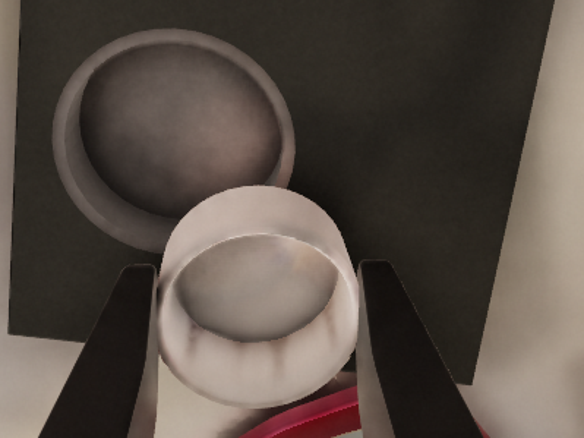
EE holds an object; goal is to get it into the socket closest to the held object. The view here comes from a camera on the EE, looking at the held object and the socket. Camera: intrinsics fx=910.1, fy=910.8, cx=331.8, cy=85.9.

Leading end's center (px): (255, 265)
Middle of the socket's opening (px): (174, 146)
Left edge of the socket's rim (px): (66, 120)
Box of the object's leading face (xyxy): [163, 182, 346, 343]
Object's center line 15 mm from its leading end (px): (259, 323)
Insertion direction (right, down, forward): [-0.02, -0.30, 0.95]
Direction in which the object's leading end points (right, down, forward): [-0.11, -0.33, 0.94]
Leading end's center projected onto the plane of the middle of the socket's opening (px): (259, 240)

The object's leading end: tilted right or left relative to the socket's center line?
Left

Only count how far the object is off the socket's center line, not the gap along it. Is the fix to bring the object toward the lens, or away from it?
Toward the lens, 12.1 mm.

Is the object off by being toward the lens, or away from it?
Away from the lens, 12.1 mm.

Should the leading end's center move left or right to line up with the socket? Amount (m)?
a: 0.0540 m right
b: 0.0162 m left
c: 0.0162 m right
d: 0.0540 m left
b
